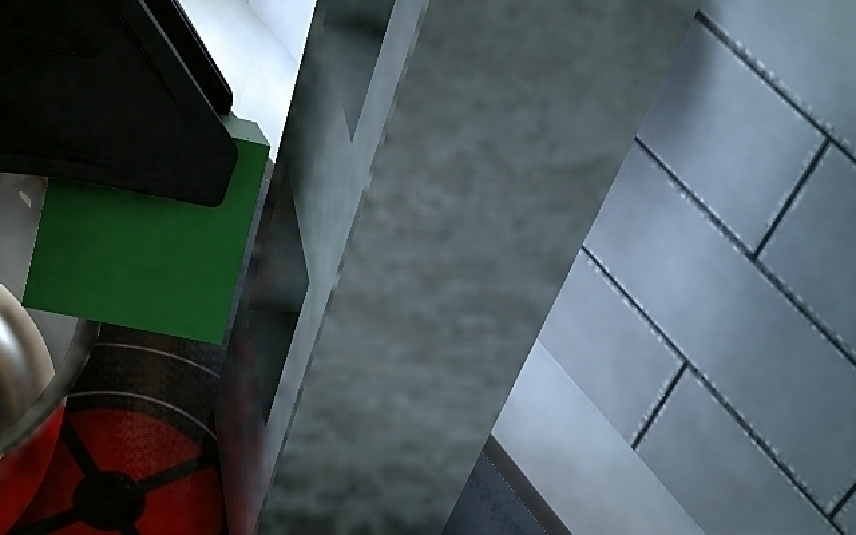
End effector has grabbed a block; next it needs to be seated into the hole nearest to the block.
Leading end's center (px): x=239, y=230
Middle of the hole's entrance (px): x=275, y=297
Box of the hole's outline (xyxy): [247, 162, 309, 428]
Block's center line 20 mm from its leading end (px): x=136, y=207
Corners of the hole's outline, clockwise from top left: x=286, y=162, x=309, y=282, x=265, y=428, x=247, y=310
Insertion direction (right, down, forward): [0.94, 0.03, 0.33]
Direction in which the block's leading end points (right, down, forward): [0.94, 0.20, 0.27]
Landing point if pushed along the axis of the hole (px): x=281, y=232
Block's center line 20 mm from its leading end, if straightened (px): x=134, y=225
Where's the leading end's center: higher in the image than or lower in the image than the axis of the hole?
Higher
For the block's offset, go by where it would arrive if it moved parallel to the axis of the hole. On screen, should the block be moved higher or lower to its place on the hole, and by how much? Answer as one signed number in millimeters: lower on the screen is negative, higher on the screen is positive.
-12.9 mm
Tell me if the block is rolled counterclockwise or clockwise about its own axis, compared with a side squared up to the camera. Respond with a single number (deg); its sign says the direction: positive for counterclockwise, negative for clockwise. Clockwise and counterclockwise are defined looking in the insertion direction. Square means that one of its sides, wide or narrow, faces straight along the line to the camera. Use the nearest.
-12
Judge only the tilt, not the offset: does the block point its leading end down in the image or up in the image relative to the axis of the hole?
Down
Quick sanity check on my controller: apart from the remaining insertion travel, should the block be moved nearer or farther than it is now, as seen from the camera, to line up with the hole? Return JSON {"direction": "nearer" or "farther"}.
{"direction": "farther"}
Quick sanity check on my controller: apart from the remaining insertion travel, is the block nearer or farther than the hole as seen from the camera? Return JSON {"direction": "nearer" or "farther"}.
{"direction": "nearer"}
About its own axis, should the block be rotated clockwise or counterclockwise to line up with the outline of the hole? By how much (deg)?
31 deg clockwise
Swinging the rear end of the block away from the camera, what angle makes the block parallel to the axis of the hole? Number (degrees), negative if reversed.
-3
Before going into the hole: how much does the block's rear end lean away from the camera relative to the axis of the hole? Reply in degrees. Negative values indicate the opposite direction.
3
